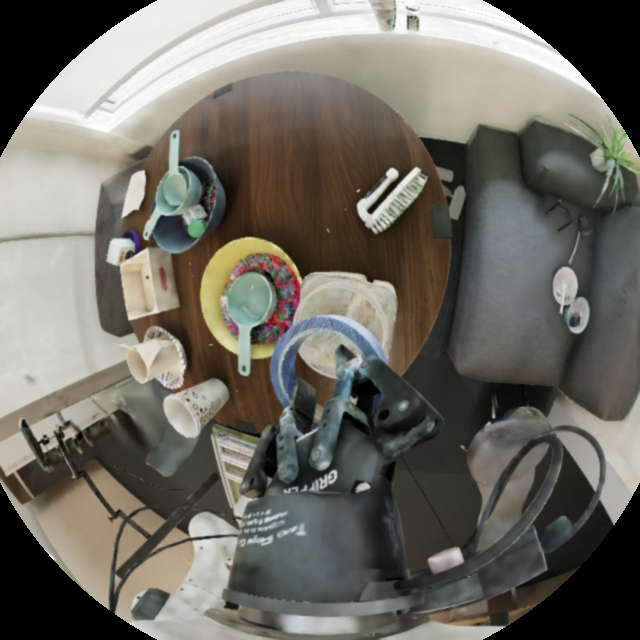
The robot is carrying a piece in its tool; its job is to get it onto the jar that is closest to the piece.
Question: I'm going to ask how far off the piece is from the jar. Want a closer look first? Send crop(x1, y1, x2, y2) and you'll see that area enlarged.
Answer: crop(240, 210, 470, 440)
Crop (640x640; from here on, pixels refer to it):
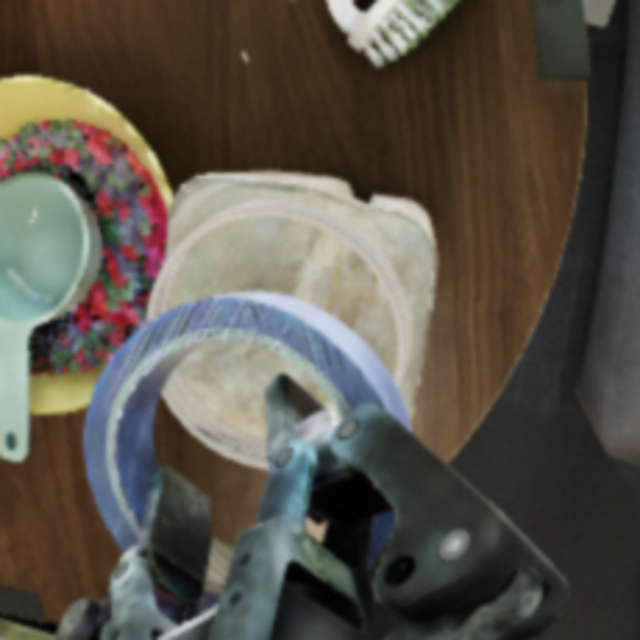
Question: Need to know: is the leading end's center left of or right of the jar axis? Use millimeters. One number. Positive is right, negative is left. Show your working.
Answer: Leading end at x=257, y=446, jar at x=269, y=346
Gap along the axis ≈ 12.9 mm
Pushed straight on, it lands at x=266, y=431
Its miss has a component of 1.5 px left
Scale that way ≈ 2.99 px/mm
Offset = 1.5 / 2.99 = 0.5 mm
Answer: -0.5
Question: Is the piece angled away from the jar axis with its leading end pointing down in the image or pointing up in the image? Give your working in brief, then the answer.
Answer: Leading end at x=257, y=446
20 mm back along its center line: x=235, y=464
If it were straight, that would be at x=241, y=472
The difference has a component of 6.9 px up in the image
At about 3.07 px/mm, that's 6.9 / 3.07 = 2.2 mm
Its back end leans asin(2.2 / 20) = 6° that way, so its leading end points down in the image
Answer: Down
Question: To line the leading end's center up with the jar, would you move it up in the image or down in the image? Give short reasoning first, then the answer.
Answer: Leading end at x=257, y=446, jar at x=269, y=346
Gap along the axis ≈ 12.9 mm
Pushed straight on, it lands at x=266, y=431
Its miss has a component of 85.7 px down in the image
Scale that way ≈ 2.88 px/mm
Offset = 85.7 / 2.88 = 29.8 mm
Answer: Up
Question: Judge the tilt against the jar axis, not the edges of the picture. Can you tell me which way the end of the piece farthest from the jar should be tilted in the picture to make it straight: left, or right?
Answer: Right
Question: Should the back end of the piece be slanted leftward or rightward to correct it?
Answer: It should be slanted rightward.
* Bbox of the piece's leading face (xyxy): [124, 292, 412, 584]
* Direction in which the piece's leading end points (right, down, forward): [0.37, -0.08, 0.92]
